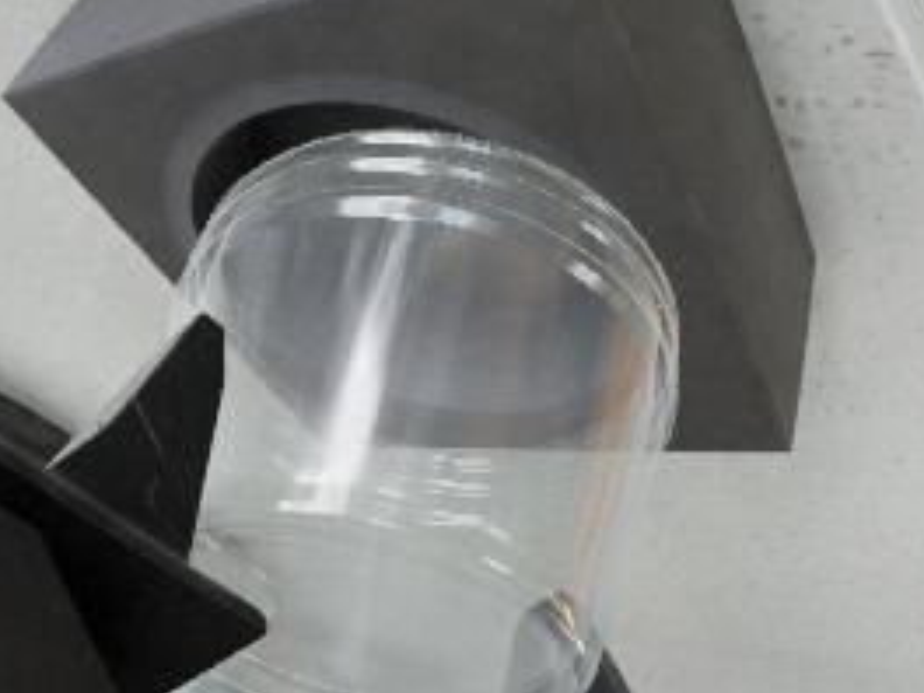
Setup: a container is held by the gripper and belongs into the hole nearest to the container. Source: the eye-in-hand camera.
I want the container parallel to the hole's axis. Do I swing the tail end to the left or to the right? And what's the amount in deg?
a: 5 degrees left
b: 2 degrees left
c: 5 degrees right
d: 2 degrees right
a

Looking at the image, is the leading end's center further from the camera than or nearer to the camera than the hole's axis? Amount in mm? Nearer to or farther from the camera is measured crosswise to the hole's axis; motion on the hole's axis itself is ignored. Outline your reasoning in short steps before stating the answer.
Leading end at (434, 316), hole at (405, 280)
Gap along the axis ≈ 8.4 mm
Pushed straight in, it lands at (448, 279)
Its miss has a component of 16.6 px nearer to the camera
Scale that way ≈ 3.2 px/mm
Offset = 16.6 / 3.2 = 5.2 mm
Answer: nearer, 5.2 mm

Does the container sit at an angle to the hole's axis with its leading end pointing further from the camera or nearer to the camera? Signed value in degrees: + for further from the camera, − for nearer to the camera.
9

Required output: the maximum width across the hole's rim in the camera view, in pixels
470 px

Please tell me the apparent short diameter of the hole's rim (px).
272 px

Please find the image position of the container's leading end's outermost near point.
(504, 141)

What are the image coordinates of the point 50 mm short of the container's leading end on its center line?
(371, 568)

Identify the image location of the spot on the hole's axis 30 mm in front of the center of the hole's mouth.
(348, 417)
